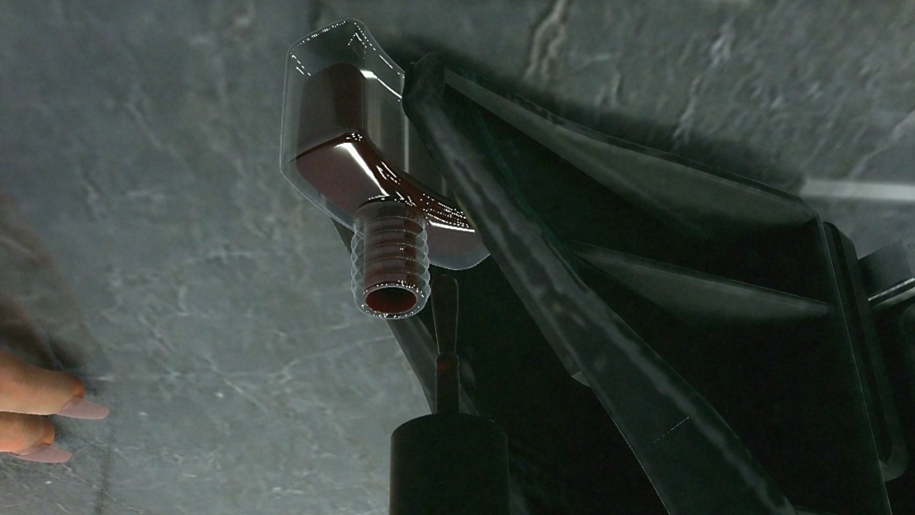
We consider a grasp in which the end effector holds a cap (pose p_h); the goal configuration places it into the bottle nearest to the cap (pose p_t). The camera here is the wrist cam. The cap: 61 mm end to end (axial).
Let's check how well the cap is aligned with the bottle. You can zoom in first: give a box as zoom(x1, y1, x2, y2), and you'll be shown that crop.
zoom(270, 200, 570, 500)
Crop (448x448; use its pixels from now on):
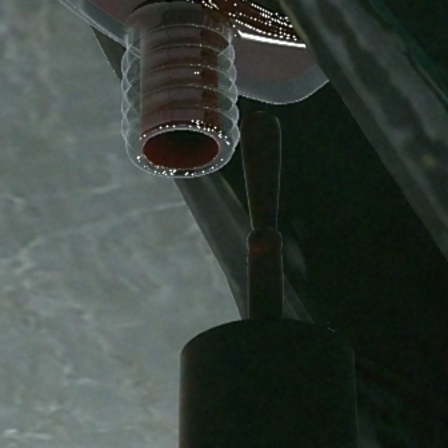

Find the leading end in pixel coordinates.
(260, 118)

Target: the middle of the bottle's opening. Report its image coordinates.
(180, 150)

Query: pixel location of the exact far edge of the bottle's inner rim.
(181, 169)

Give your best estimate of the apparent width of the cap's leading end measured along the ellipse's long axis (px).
40

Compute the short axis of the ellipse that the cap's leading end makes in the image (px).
23

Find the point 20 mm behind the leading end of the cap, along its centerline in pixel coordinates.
(263, 305)

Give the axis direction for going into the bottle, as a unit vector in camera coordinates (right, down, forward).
[-0.03, -0.83, 0.55]

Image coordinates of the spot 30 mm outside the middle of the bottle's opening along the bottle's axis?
(178, 441)

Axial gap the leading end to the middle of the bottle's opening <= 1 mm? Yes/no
Yes

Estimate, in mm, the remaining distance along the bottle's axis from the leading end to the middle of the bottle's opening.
0.4 mm

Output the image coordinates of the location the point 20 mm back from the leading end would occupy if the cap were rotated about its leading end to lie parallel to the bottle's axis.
(265, 309)

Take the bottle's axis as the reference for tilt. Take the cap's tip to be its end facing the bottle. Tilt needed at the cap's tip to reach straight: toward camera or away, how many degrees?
Toward, 2°

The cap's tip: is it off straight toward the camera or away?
Away, by 2°.

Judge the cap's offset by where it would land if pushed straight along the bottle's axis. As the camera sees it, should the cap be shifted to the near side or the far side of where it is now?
the far side
